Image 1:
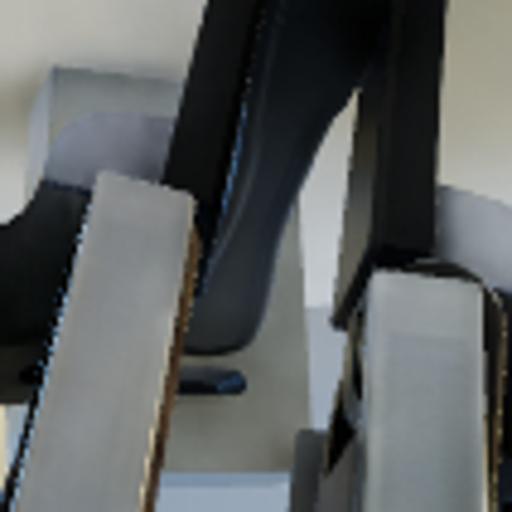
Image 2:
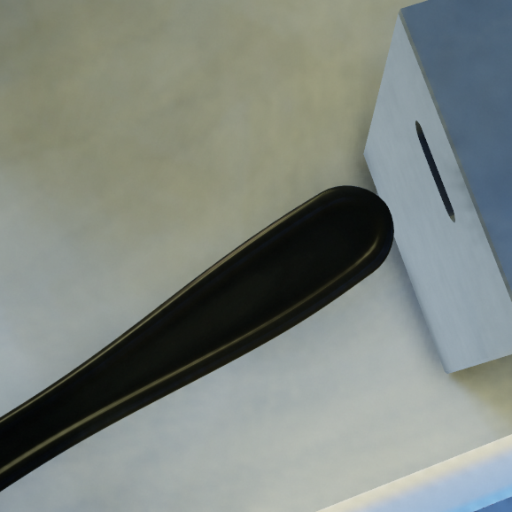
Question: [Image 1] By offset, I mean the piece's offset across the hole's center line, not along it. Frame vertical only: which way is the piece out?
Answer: Toward the top
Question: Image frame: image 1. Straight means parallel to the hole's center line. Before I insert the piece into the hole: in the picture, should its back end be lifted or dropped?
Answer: Dropped
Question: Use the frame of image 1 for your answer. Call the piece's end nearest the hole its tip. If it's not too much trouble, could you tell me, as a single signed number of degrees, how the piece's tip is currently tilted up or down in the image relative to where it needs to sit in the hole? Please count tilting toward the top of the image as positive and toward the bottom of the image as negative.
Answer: -11°
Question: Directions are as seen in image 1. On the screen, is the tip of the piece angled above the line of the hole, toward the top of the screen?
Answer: No
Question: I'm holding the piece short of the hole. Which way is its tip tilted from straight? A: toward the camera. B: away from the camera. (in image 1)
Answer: B
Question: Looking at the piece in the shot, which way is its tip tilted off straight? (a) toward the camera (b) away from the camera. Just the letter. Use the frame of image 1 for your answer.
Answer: b
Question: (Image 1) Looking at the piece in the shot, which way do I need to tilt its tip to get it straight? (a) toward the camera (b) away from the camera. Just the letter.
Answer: a
